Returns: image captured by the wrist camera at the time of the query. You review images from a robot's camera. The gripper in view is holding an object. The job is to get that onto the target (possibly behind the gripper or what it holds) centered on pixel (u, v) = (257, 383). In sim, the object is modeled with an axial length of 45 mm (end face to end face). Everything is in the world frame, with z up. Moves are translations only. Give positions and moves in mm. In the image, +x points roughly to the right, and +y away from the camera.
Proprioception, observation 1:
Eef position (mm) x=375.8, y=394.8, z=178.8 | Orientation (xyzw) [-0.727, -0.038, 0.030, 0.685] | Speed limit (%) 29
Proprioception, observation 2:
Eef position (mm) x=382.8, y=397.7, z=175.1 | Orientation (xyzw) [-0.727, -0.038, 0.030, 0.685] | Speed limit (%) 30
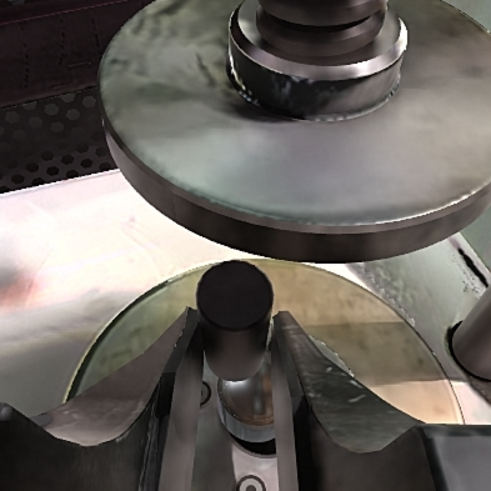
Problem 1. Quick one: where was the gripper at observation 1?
x=375.8, y=394.8, z=178.8
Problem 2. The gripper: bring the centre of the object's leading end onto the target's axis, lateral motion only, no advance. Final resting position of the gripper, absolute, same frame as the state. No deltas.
x=390.6, y=390.6, z=175.1
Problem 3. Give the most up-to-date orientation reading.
[-0.727, -0.038, 0.030, 0.685]
